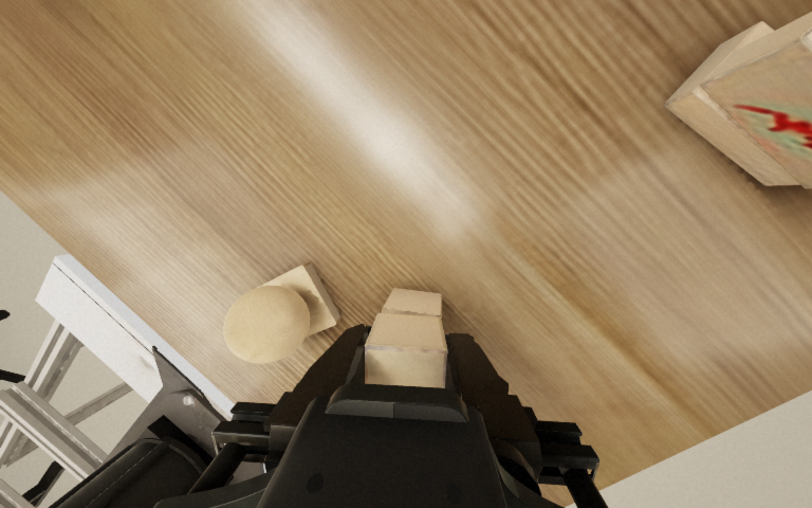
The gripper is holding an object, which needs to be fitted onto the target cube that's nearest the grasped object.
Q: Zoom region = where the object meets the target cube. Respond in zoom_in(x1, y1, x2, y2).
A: zoom_in(370, 250, 530, 410)
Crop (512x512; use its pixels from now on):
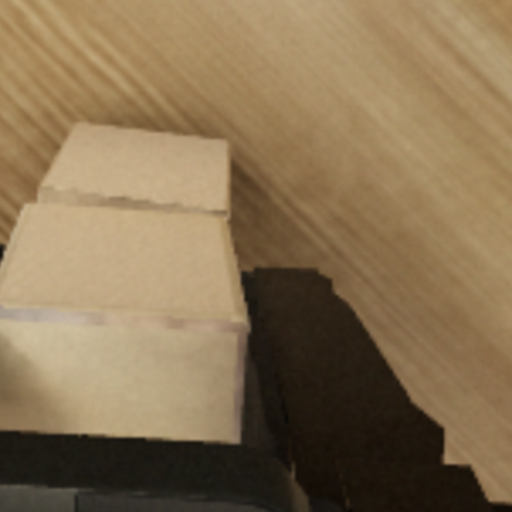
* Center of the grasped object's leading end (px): [121, 303]
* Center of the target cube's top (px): [125, 281]
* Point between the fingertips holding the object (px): [120, 318]
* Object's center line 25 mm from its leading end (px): [113, 411]
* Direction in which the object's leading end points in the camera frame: [0.05, -0.15, 0.99]
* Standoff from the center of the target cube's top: 5 mm
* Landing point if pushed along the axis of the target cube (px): [126, 283]
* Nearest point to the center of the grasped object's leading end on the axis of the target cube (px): [120, 300]
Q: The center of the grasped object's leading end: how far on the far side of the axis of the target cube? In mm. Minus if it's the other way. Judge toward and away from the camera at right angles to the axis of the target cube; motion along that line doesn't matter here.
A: 0
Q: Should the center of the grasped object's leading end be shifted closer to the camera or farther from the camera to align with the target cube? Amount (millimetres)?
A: 0 mm
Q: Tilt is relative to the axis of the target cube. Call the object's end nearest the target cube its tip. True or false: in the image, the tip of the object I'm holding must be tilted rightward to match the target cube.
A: True
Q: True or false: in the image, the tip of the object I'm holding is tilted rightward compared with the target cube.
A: False
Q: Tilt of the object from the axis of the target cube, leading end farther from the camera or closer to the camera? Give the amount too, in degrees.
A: Farther, 4.8°
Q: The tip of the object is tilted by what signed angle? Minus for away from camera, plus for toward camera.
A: -4.8°
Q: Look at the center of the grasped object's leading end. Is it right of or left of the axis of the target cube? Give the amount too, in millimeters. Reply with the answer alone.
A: 0 mm
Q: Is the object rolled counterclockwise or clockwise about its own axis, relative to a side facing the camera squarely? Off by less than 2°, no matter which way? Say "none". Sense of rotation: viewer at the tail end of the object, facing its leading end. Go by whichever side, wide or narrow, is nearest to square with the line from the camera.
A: none
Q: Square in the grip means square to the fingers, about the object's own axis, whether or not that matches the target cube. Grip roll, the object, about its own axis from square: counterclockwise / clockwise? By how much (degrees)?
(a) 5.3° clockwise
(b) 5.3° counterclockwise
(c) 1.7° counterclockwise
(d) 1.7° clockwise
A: d
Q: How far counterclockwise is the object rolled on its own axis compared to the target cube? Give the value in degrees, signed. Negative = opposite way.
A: 1.0
